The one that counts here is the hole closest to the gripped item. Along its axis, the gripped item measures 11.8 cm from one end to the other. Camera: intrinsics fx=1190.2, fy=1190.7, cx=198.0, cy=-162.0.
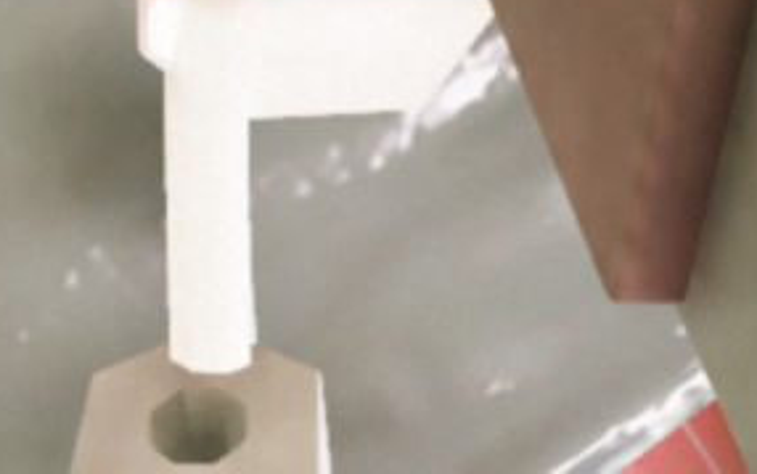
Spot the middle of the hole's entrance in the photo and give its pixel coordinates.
[197, 424]
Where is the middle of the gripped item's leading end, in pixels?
[209, 355]
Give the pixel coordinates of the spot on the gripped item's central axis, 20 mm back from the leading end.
[211, 110]
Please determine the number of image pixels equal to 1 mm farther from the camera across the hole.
9.5
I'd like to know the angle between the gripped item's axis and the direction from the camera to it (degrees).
63°
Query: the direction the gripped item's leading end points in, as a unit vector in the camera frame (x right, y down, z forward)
[-0.01, 1.00, 0.06]
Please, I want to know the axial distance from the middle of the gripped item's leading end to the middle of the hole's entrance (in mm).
6.9 mm
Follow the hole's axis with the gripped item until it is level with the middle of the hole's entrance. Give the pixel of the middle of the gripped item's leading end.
[218, 422]
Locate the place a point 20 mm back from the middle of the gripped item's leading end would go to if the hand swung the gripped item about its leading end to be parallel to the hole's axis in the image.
[180, 142]
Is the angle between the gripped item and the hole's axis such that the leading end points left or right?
left
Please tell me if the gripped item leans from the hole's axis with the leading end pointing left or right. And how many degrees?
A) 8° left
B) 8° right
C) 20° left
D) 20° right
A
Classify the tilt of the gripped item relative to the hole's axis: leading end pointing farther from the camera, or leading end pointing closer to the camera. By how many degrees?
closer, 15°
